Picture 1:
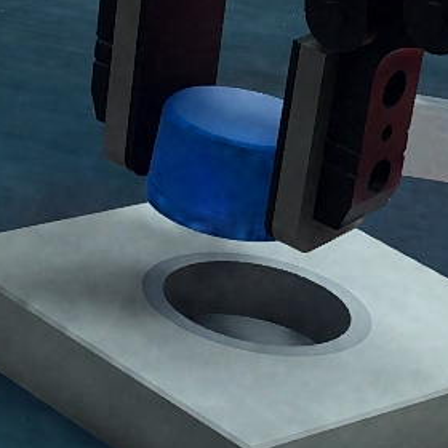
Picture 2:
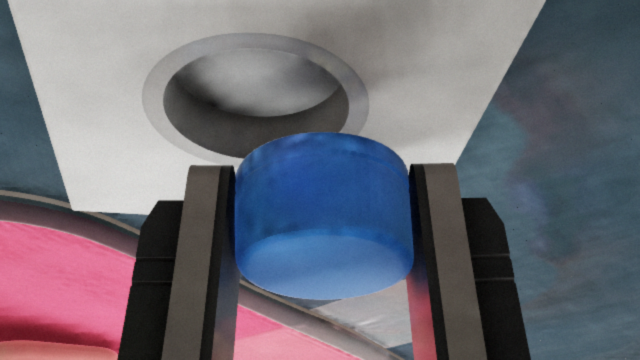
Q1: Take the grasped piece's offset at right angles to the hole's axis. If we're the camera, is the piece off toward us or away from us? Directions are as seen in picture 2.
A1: away from us
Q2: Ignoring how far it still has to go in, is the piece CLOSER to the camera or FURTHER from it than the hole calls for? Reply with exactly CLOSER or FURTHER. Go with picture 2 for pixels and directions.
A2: FURTHER
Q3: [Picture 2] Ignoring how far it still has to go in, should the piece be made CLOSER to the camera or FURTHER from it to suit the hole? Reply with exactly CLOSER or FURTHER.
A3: CLOSER
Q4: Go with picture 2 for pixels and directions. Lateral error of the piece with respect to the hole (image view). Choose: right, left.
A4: Right
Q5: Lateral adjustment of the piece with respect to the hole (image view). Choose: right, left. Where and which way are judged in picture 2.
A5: Left
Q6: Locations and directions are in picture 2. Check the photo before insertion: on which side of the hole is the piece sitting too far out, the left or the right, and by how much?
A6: The right, 11.5 mm
